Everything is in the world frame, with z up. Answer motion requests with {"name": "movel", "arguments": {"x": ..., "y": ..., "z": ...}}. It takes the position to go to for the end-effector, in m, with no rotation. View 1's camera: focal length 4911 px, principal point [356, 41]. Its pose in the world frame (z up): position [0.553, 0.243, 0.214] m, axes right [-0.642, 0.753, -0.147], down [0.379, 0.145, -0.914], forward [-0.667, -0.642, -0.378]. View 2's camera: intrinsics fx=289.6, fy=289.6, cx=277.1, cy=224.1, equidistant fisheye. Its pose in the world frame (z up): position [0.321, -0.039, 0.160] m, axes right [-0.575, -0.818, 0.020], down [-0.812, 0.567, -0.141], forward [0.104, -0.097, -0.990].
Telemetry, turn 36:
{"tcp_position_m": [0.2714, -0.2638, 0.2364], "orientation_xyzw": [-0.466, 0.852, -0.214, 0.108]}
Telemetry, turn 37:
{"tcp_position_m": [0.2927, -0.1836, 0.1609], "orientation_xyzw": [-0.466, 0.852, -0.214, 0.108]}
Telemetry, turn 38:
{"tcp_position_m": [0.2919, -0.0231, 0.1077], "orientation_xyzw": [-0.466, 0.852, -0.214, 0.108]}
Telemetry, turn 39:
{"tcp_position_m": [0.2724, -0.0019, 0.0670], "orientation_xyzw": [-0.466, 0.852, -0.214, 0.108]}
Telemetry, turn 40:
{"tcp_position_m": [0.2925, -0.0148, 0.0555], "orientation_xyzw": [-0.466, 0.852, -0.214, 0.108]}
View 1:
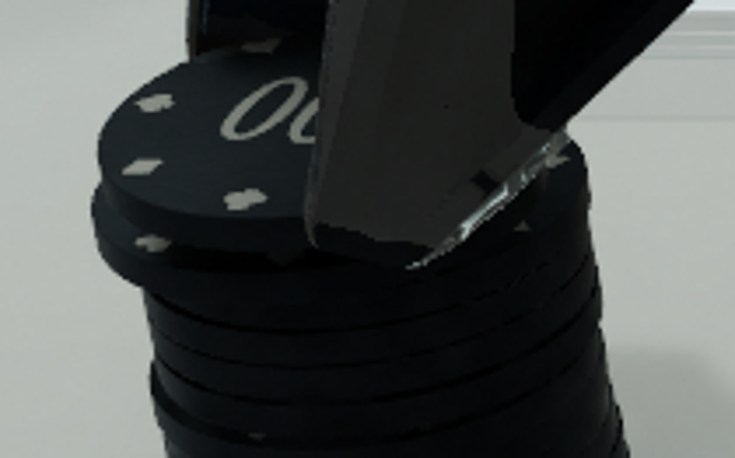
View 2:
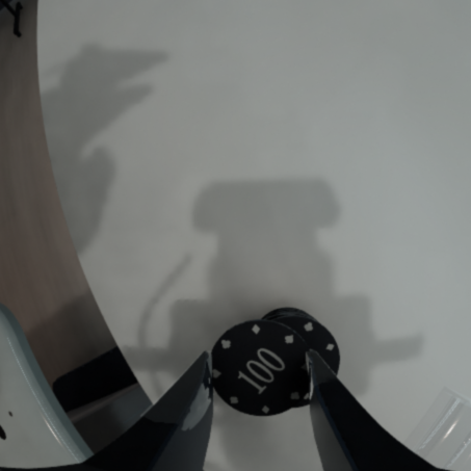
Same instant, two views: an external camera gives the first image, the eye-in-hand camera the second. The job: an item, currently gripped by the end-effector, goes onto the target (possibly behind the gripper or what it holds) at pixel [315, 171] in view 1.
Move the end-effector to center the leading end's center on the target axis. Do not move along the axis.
{"name": "movel", "arguments": {"x": 0.2854, "y": -0.0246, "z": 0.0555}}
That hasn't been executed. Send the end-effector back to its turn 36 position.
{"name": "movel", "arguments": {"x": 0.2714, "y": -0.2638, "z": 0.2364}}
